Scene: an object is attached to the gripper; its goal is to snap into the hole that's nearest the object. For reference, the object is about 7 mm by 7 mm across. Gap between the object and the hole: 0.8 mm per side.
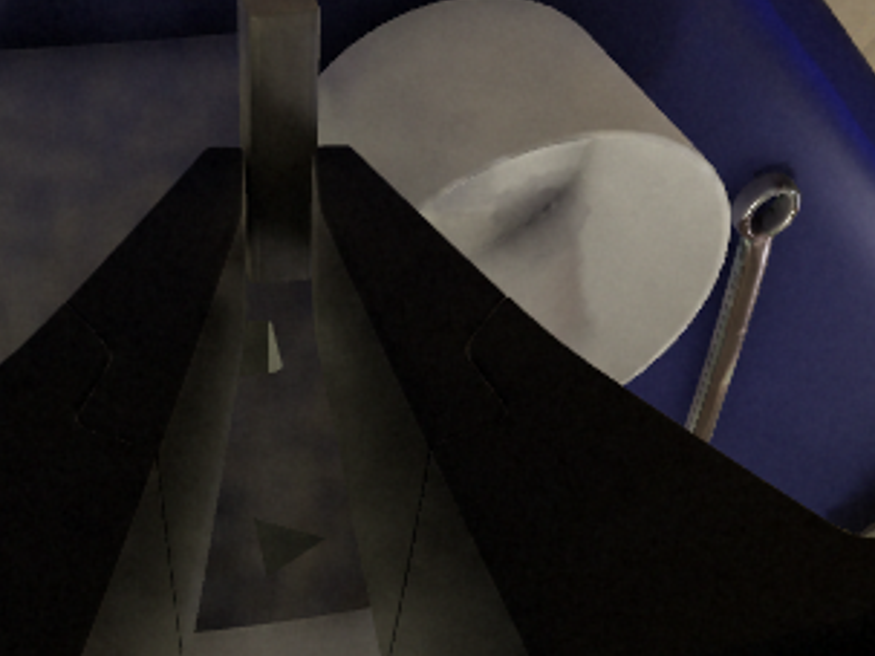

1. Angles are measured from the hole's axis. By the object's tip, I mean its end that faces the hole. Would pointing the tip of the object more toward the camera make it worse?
Yes
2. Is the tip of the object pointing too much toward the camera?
Yes
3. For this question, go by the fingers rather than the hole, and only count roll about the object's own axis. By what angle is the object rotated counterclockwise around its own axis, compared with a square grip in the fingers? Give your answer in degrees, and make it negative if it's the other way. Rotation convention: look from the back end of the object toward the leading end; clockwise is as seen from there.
9
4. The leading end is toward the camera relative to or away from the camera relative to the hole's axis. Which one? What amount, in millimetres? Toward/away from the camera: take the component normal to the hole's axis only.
Away, 0.1 mm
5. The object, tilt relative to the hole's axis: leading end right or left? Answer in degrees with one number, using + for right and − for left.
0
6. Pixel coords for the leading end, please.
x=277, y=263
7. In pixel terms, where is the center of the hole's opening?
x=239, y=348
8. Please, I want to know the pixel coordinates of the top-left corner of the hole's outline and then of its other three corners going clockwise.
x=197, y=327, x=270, y=318, x=283, y=370, x=206, y=379
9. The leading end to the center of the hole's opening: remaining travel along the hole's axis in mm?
13.8 mm
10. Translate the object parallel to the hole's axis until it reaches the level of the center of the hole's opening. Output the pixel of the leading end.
x=276, y=348
